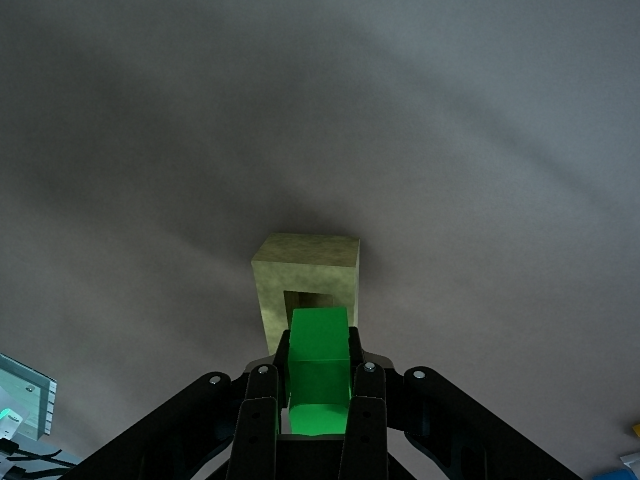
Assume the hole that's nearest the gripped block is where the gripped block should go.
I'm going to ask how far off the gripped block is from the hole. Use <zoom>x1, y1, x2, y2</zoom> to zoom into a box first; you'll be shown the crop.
<zoom>210, 220, 430, 440</zoom>
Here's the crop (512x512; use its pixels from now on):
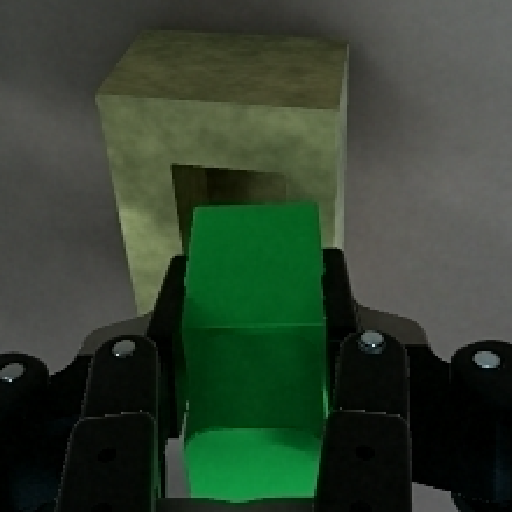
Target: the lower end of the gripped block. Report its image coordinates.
(261, 291)
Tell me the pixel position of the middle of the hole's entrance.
(234, 253)
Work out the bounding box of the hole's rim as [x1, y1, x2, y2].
[170, 163, 290, 332]
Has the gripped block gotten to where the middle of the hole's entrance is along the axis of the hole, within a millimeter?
No
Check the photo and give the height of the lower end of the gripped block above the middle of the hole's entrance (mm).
12 mm
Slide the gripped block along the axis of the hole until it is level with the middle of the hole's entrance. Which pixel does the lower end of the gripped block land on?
(269, 258)
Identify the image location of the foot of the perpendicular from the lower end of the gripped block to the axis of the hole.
(225, 285)
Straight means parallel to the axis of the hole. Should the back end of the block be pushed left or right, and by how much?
Left, 10°
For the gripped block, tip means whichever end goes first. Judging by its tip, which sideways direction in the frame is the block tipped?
Left
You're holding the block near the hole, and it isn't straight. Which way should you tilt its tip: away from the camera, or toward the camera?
toward
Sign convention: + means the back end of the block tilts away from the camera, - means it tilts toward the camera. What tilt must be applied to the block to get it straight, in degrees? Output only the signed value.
+3
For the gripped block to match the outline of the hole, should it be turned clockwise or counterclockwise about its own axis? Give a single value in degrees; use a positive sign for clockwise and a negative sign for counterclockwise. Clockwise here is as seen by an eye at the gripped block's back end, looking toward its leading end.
1
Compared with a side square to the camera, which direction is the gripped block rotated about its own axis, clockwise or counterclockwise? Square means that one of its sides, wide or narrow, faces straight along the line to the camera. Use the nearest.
Counterclockwise
